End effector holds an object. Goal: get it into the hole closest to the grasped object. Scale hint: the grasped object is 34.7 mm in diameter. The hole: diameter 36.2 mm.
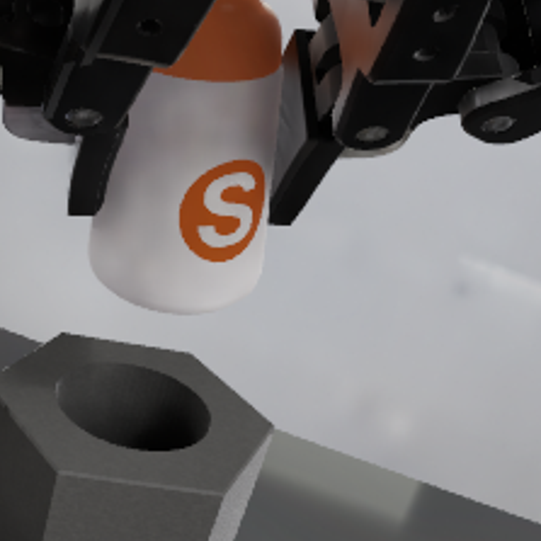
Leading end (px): (173, 269)
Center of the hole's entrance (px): (134, 403)
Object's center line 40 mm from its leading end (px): (194, 83)
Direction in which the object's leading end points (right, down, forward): [-0.03, 0.79, 0.61]
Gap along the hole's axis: 37.4 mm
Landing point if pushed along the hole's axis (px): (133, 424)

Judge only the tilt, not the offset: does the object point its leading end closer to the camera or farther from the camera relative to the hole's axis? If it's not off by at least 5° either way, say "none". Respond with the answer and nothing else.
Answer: Farther

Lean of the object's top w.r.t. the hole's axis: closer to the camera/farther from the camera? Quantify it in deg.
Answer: Closer, 12°

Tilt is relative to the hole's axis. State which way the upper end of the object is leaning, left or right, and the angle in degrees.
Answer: Left, 6 degrees

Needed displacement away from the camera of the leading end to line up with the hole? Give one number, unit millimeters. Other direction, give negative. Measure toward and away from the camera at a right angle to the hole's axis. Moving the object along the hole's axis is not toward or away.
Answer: +8.4

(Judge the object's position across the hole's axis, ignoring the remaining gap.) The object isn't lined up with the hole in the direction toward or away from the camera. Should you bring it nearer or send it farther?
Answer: Farther
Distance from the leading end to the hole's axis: 8.5 mm
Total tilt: 13°
